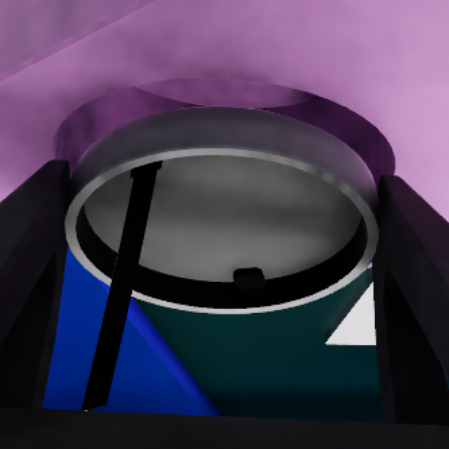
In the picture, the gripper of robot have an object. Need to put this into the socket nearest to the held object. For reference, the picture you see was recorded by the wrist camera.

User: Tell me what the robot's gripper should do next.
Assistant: Tilt the object's rear end 7 degrees farther from the camera, pivoting on its leading end. Then push it straight in.

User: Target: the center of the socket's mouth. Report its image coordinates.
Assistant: (223, 164)

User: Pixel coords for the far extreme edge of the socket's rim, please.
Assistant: (219, 234)

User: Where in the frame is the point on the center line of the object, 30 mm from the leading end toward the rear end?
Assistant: (215, 371)

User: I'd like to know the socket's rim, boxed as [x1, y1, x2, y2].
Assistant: [52, 77, 395, 234]

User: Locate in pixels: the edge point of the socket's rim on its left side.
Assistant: (52, 154)

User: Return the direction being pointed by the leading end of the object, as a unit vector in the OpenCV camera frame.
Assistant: [0.02, -0.71, 0.70]

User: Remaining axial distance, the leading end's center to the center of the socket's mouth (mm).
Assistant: 3.7 mm

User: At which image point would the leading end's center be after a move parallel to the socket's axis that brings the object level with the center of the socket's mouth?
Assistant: (225, 165)

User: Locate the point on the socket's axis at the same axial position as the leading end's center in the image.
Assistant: (222, 186)
